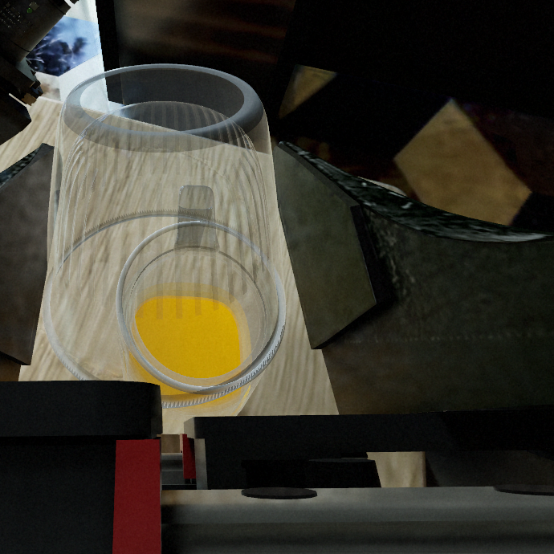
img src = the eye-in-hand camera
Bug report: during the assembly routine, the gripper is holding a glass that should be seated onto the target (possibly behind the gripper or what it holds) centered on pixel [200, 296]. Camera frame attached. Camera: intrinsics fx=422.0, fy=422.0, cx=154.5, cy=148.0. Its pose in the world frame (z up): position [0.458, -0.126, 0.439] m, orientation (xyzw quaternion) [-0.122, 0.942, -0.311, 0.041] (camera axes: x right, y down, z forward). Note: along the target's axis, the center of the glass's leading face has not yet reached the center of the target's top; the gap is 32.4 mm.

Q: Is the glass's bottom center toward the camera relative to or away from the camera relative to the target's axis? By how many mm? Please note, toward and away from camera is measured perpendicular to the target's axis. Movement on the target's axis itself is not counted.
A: 10.3 mm toward
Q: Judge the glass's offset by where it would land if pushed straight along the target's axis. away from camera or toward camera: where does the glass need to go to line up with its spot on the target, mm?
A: away from camera, 10.3 mm
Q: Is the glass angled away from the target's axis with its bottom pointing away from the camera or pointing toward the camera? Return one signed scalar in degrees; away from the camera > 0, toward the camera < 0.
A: -23
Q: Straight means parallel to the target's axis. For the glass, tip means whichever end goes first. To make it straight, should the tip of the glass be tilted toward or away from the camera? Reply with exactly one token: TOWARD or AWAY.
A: AWAY
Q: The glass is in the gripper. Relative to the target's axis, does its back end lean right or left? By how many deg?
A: 6° left
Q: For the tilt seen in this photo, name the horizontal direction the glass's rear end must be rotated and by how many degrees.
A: Right, 6°
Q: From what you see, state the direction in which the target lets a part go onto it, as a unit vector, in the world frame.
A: [0.00, 0.00, -1.00]
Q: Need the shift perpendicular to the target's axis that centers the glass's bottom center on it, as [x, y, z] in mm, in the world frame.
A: [-14.9, -11.1, 0.0]
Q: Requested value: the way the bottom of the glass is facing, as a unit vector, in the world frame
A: [-0.12, 0.39, -0.92]
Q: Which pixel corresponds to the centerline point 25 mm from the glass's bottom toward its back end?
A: x=163, y=237
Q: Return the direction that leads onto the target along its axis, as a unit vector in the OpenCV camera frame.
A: [0.00, 0.60, 0.80]
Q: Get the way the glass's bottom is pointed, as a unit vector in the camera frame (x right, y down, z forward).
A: [0.02, 0.87, 0.50]
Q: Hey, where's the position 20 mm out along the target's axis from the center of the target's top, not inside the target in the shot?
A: x=204, y=281
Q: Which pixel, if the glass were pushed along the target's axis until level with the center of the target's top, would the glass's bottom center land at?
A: x=162, y=312
